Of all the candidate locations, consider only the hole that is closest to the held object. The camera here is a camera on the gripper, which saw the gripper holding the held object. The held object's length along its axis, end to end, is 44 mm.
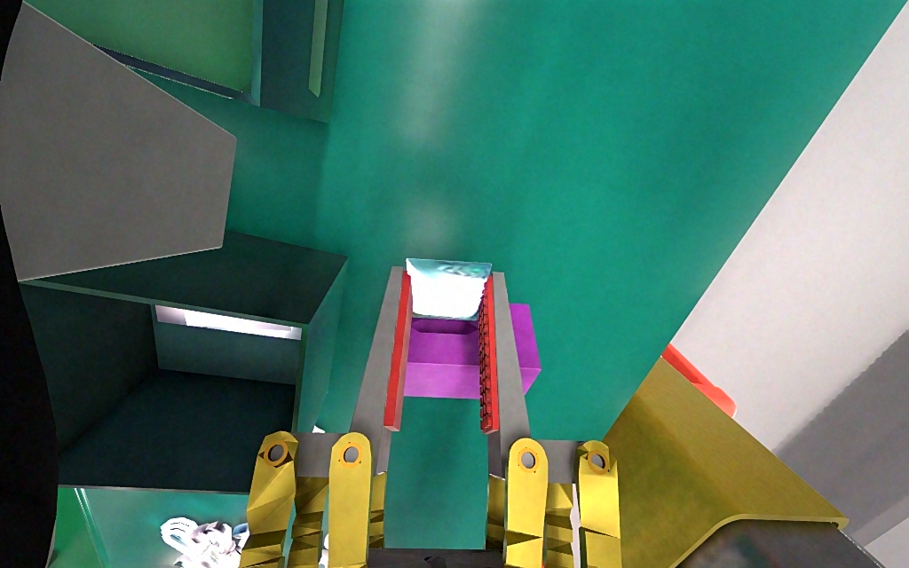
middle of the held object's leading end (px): [444, 318]
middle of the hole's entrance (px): [443, 327]
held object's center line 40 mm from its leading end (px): [448, 268]
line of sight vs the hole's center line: 33°
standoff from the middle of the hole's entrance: 1.6 mm
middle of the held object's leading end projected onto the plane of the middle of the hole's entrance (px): [444, 320]
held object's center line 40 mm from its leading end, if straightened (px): [449, 260]
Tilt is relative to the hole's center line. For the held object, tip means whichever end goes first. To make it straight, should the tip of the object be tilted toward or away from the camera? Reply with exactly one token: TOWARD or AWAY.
TOWARD
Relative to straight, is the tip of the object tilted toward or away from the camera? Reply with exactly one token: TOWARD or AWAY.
AWAY
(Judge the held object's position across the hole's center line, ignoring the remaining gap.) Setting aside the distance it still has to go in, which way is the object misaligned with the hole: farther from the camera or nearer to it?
Farther
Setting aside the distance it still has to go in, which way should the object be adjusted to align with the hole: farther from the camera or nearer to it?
Nearer
